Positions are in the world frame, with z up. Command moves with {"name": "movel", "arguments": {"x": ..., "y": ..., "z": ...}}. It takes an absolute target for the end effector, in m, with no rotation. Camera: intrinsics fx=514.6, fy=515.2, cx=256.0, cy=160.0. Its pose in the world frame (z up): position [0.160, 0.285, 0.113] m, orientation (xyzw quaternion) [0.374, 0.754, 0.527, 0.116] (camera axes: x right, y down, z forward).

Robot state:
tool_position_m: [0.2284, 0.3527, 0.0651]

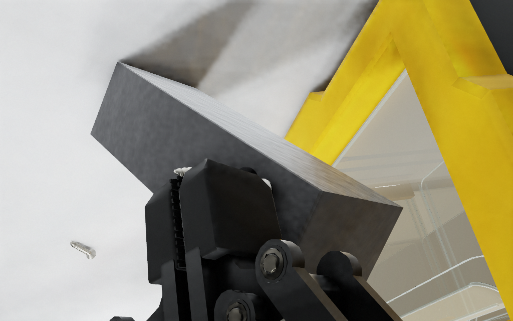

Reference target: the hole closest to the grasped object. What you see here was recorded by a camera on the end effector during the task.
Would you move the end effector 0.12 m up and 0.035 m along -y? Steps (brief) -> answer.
Now at [0.2284, 0.3527, 0.0651]
Move by [0.0000, -0.0350, 0.1200]
x: 0.2284 + 0.0000 = 0.2284
y: 0.3527 - 0.0350 = 0.3177
z: 0.0651 + 0.1200 = 0.1851
So: {"name": "movel", "arguments": {"x": 0.2284, "y": 0.3177, "z": 0.1851}}

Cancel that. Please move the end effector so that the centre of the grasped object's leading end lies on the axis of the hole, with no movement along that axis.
{"name": "movel", "arguments": {"x": 0.2337, "y": 0.3527, "z": 0.0614}}
